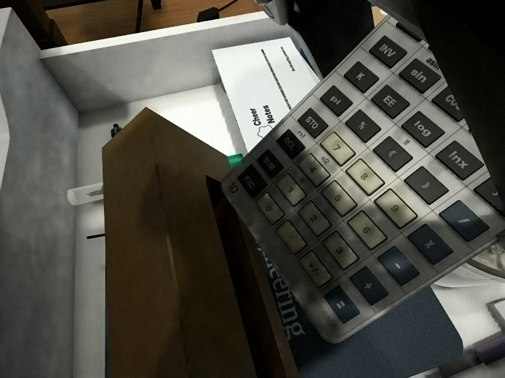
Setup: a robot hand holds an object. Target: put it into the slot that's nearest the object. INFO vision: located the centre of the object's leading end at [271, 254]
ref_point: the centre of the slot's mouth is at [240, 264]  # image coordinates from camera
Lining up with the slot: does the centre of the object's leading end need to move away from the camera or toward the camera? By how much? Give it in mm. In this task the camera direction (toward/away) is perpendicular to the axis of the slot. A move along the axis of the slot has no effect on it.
toward, 11 mm
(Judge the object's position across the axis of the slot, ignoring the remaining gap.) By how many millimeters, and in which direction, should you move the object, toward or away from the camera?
11 mm toward the camera
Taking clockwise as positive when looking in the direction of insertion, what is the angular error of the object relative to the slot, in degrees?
-12°
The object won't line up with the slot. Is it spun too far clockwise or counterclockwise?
It's spun 12° too far counterclockwise.
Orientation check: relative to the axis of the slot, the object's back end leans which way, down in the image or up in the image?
up
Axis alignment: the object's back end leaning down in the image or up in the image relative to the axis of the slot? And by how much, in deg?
up, 11°
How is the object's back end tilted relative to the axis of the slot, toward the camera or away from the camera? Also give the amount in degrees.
away, 2°
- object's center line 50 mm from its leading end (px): [381, 164]
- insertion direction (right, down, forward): [-0.79, 0.50, 0.36]
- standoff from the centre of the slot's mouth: 7 mm
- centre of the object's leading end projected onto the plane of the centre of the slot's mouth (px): [256, 262]
